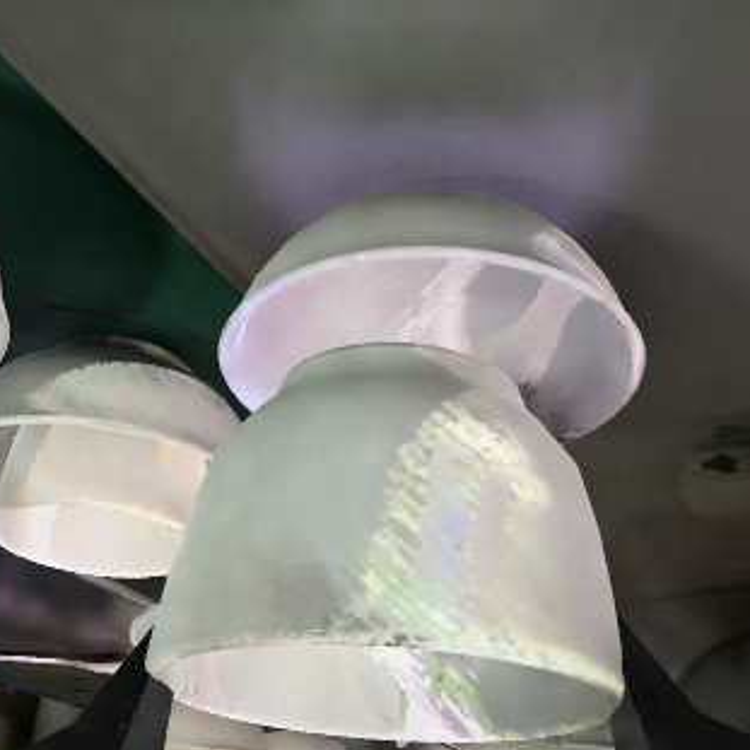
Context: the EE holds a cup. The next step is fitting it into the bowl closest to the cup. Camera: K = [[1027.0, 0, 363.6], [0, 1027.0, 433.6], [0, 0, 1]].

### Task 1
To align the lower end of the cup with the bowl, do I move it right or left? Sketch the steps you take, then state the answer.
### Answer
Leading end at (400, 403), bowl at (428, 378)
Gap along the axis ≈ 24.5 mm
Pushed straight in, it lands at (404, 284)
Its miss has a component of 26.6 px left
Scale that way ≈ 5.12 px/mm
Offset = 26.6 / 5.12 = 5.2 mm
Answer: right
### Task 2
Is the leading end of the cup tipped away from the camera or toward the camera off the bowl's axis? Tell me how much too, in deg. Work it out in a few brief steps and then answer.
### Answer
Leading end at (400, 403)
50 mm back along its center line: (382, 700)
If it were straight, that would be at (388, 700)
The difference has a component of 1.0 px away from the camera
At about 1.43 px/mm, that's 1.0 / 1.43 = 0.7 mm
Its rear end leans asin(0.7 / 50) = 1° that way, so its leading end points toward the camera
Answer: 1° toward
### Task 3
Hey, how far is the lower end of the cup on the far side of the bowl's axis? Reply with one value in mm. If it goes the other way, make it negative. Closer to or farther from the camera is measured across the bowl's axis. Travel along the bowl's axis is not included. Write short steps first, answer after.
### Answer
Leading end at (400, 403), bowl at (428, 378)
Gap along the axis ≈ 24.5 mm
Pushed straight in, it lands at (404, 284)
Its miss has a component of 93.3 px toward the camera
Scale that way ≈ 2.72 px/mm
Offset = 93.3 / 2.72 = 34.3 mm
Answer: -34.3
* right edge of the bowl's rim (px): (629, 384)
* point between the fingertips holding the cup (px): (384, 612)
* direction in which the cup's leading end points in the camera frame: [0.07, -0.90, 0.43]
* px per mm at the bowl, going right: 4.8
